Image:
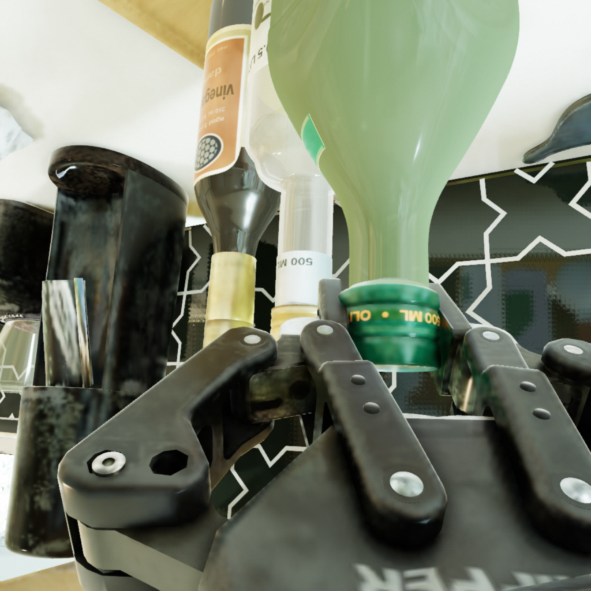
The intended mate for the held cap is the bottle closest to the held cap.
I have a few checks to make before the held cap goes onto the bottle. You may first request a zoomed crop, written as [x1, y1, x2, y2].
[340, 240, 490, 390]
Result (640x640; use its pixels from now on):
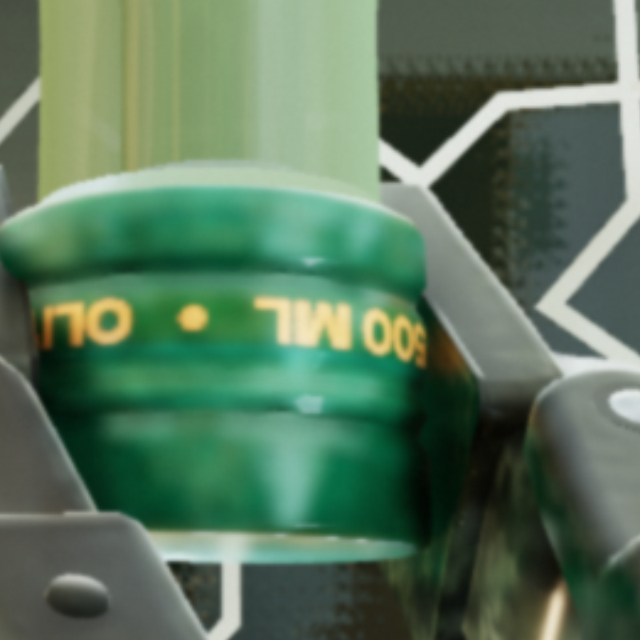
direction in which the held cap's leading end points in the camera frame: [0.04, -0.98, 0.21]
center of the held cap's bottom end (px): x=204, y=229
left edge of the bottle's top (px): x=36, y=213

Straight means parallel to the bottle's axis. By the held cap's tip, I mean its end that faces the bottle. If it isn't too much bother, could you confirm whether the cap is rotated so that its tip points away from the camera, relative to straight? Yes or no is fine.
No

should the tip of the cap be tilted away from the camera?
yes

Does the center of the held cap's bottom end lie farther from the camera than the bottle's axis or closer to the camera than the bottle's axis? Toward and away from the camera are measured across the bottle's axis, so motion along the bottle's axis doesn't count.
closer

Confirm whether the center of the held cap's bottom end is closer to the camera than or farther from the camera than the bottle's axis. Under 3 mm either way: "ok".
closer
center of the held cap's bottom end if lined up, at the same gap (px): x=207, y=242

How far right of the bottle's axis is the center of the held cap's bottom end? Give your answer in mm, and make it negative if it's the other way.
-0.2
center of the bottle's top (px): x=206, y=212
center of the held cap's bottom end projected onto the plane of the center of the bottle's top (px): x=203, y=199
